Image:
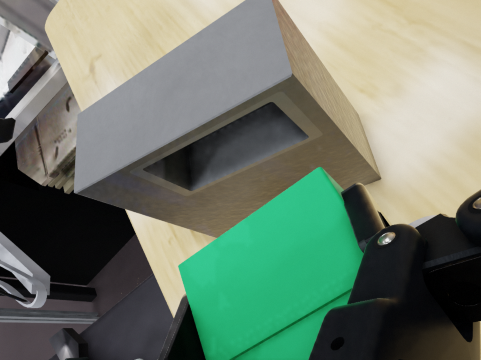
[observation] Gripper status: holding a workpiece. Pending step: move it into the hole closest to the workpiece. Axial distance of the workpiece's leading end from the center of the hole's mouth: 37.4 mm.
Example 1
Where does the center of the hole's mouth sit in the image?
(225, 153)

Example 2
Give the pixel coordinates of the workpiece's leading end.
(265, 230)

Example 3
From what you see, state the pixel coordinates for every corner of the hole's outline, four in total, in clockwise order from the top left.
(141, 169), (272, 100), (309, 137), (191, 191)

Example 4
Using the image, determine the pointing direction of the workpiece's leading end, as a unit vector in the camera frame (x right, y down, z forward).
[-0.35, -0.74, 0.57]

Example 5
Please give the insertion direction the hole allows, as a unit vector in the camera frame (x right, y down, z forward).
[-0.15, -0.88, 0.45]

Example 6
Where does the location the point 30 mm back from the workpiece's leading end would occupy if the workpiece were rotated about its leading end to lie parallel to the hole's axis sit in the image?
(281, 313)

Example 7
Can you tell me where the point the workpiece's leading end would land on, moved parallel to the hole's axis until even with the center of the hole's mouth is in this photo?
(249, 146)

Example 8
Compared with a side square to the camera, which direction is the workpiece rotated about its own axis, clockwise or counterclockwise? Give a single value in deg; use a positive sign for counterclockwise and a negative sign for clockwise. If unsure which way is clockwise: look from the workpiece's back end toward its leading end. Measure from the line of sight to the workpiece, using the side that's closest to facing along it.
19

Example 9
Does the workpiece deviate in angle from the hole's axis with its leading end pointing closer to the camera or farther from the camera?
Farther

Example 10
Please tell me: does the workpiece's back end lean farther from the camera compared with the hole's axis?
No

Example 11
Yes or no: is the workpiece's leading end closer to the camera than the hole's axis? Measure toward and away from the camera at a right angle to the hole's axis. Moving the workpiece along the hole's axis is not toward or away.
Yes

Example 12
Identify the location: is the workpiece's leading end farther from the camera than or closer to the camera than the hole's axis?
Closer

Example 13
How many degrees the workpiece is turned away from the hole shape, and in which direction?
2° clockwise
